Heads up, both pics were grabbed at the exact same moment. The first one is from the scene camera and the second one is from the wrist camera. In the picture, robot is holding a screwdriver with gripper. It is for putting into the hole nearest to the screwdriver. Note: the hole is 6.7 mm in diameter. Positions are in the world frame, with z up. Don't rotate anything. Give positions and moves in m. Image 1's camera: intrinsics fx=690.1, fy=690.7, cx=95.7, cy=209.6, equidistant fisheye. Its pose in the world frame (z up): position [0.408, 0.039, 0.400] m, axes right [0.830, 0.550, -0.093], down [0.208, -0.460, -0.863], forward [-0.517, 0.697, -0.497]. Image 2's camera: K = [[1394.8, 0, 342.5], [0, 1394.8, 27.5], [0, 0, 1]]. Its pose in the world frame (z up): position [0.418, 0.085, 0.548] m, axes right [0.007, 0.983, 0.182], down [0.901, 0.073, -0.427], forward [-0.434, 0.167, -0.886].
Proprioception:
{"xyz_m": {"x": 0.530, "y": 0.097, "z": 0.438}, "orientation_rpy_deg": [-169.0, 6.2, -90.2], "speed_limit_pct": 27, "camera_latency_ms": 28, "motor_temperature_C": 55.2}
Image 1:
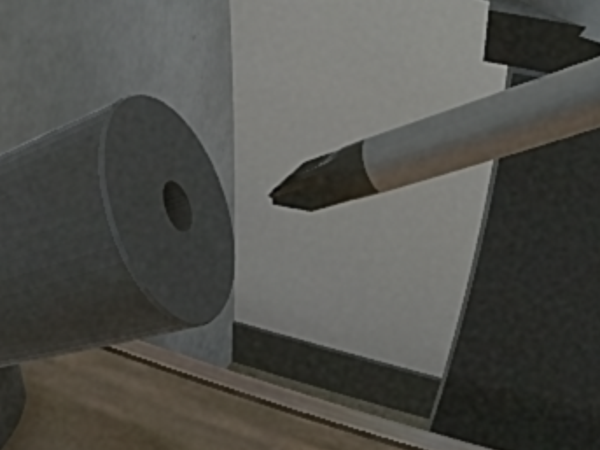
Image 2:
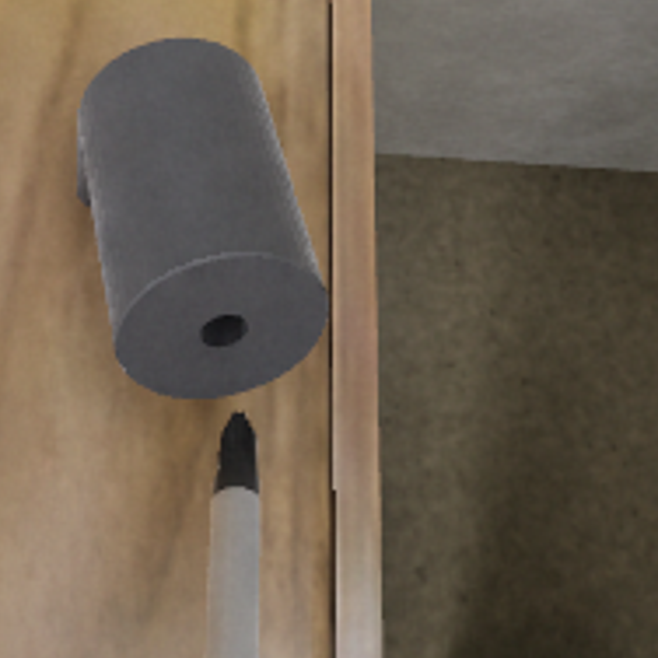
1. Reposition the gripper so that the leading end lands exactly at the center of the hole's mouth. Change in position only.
{"x": -0.012, "y": -0.002, "z": -0.003}
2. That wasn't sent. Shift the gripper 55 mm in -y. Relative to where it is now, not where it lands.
{"x": 0.000, "y": -0.055, "z": 0.000}
